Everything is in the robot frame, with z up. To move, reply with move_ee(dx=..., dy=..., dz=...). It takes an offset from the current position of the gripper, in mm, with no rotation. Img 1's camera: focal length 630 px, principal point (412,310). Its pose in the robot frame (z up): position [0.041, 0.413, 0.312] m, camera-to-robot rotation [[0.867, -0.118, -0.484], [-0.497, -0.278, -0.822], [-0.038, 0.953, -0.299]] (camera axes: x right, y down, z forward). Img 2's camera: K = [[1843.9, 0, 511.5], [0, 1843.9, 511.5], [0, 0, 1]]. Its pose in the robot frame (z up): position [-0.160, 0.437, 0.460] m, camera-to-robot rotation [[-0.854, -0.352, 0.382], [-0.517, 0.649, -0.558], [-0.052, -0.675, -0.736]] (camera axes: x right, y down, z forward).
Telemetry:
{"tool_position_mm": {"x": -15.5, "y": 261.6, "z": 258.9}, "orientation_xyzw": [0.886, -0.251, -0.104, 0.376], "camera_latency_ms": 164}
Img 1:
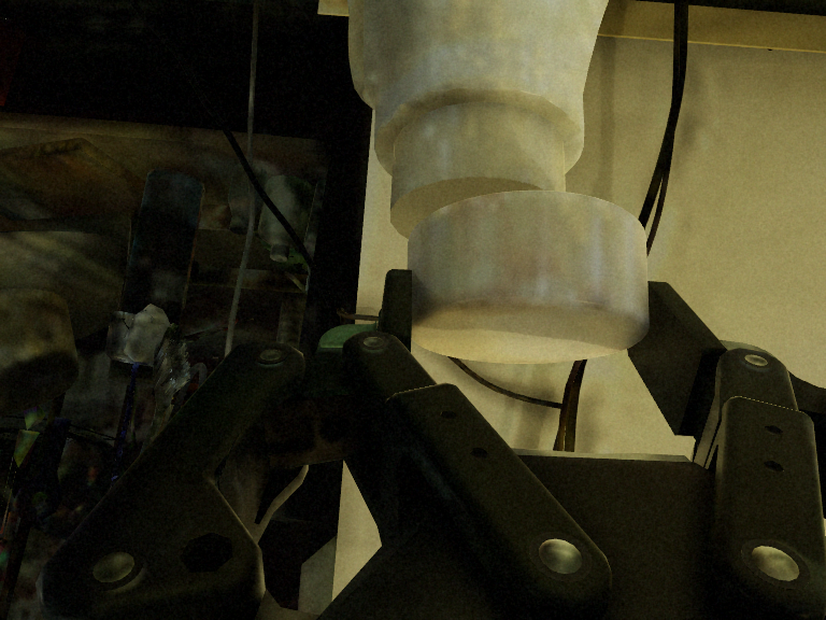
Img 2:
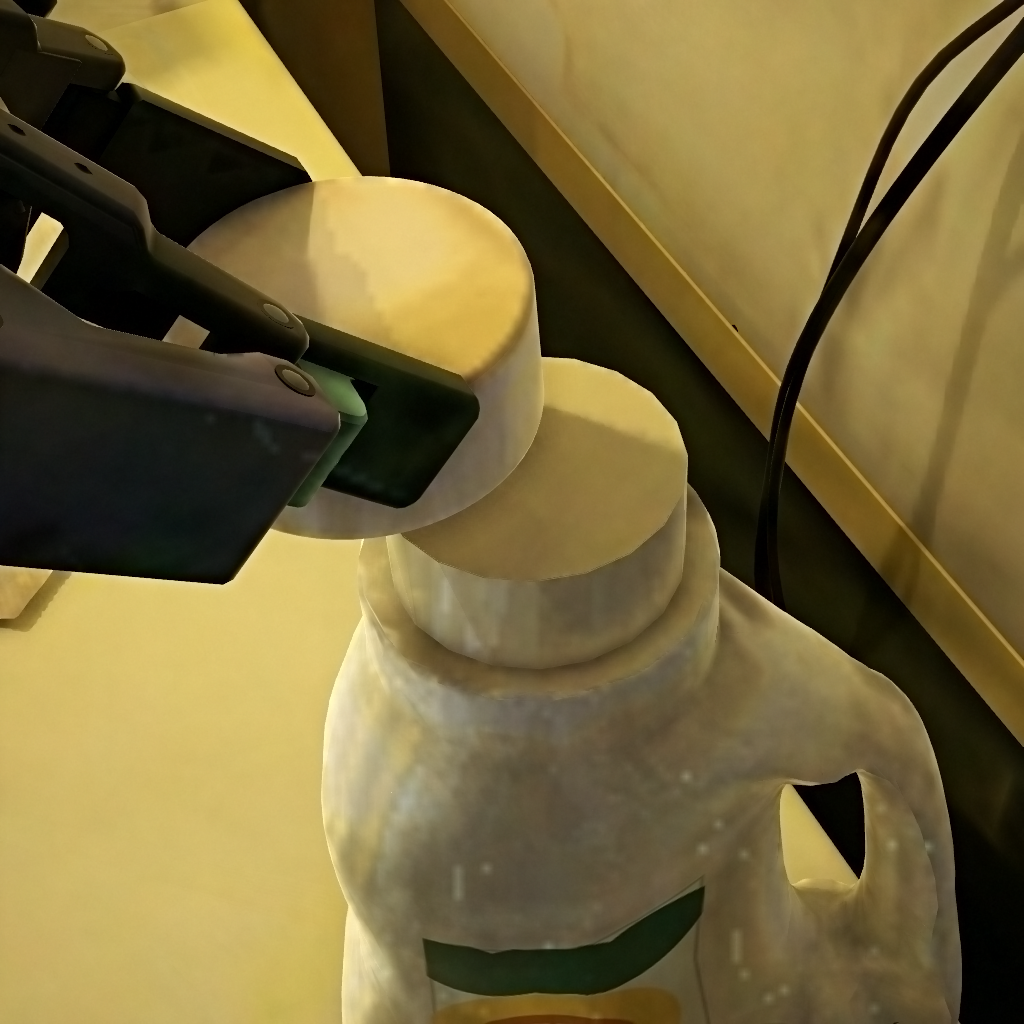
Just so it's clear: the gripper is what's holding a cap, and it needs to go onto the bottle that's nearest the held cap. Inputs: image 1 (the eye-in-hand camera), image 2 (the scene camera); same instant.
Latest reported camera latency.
164 ms
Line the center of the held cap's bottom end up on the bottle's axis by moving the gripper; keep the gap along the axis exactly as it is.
move_ee(dx=-21.7, dy=-17.9, dz=0.0)
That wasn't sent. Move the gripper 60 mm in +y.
move_ee(dx=0.0, dy=60.0, dz=0.0)
